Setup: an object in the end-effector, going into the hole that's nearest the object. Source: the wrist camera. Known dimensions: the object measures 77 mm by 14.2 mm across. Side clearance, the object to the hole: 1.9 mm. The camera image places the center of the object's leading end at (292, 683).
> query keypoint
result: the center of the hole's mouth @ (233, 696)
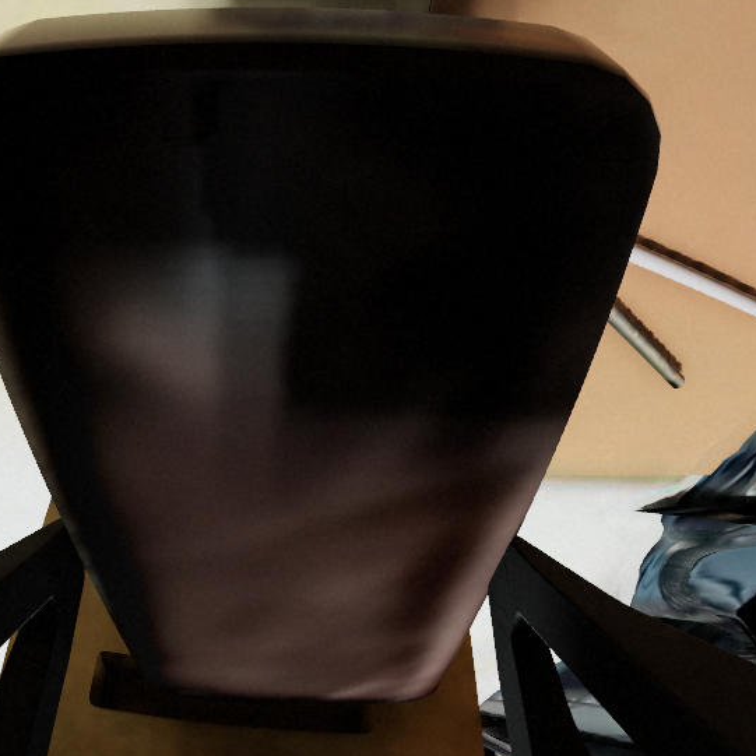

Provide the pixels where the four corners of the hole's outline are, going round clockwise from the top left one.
(98, 649), (372, 678), (374, 733), (87, 705)
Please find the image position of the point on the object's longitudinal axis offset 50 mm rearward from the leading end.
(291, 609)
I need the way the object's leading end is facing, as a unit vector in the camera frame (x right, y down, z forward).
[-0.03, 0.77, 0.64]
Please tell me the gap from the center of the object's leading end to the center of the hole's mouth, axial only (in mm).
7 mm
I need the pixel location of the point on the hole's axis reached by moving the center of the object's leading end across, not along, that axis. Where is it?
(234, 689)
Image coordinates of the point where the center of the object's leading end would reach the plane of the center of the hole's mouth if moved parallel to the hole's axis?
(289, 691)
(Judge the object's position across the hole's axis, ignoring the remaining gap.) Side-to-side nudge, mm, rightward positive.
-15 mm
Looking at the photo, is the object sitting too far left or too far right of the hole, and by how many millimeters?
Too far right, 15 mm
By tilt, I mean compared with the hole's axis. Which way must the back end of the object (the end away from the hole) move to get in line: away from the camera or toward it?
Away from the camera
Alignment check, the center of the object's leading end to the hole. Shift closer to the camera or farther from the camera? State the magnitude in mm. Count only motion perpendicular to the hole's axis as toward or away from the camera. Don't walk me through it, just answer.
Closer, 7 mm
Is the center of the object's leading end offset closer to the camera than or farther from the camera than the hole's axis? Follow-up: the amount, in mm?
Farther, 7 mm
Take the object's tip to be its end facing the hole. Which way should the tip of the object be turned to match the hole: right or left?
Left
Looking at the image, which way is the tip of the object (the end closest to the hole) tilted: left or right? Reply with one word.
right
